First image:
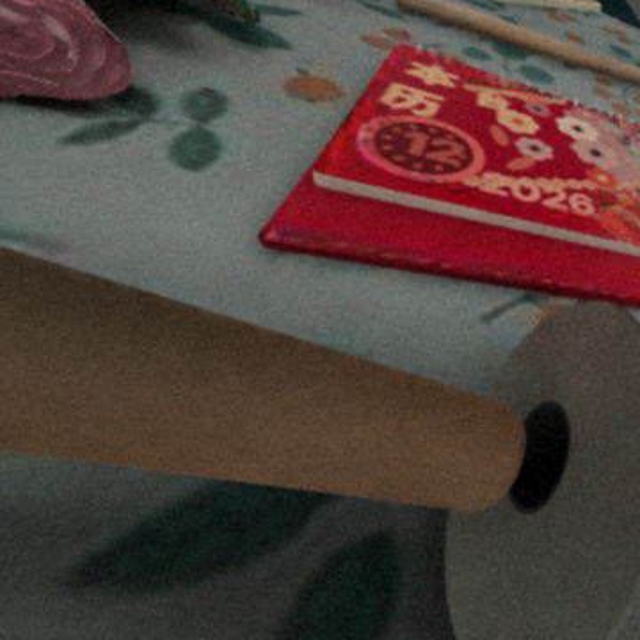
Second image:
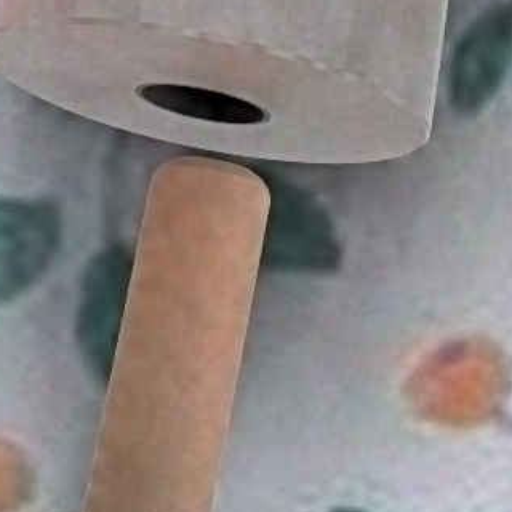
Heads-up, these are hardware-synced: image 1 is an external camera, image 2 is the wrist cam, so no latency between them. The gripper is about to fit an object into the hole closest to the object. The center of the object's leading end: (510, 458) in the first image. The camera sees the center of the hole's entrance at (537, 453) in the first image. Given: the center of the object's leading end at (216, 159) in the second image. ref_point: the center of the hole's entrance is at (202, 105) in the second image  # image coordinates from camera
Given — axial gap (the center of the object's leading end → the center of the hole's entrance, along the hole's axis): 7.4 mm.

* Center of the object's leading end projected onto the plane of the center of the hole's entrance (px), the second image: (227, 105)
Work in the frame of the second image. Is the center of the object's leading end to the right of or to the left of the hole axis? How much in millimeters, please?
Right, 3 mm
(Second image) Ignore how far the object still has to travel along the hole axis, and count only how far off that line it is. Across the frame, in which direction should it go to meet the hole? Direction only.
left
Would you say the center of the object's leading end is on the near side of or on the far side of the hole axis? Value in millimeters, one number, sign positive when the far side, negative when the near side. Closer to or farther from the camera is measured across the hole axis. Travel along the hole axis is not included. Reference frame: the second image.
-3
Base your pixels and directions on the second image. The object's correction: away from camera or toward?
Away from the camera.
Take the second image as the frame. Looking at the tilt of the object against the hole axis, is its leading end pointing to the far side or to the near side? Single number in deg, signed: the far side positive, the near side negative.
0
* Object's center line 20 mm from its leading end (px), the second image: (187, 312)
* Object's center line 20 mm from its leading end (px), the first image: (385, 430)
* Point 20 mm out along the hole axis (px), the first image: (432, 427)
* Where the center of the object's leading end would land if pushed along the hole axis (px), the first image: (546, 466)
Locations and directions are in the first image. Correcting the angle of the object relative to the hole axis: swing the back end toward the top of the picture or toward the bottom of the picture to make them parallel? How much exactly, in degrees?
0 degrees
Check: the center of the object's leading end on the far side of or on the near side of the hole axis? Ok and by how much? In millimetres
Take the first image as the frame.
Near side, 4 mm
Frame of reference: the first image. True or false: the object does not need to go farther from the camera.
False
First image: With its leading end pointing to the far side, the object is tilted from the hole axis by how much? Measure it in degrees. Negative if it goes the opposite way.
0
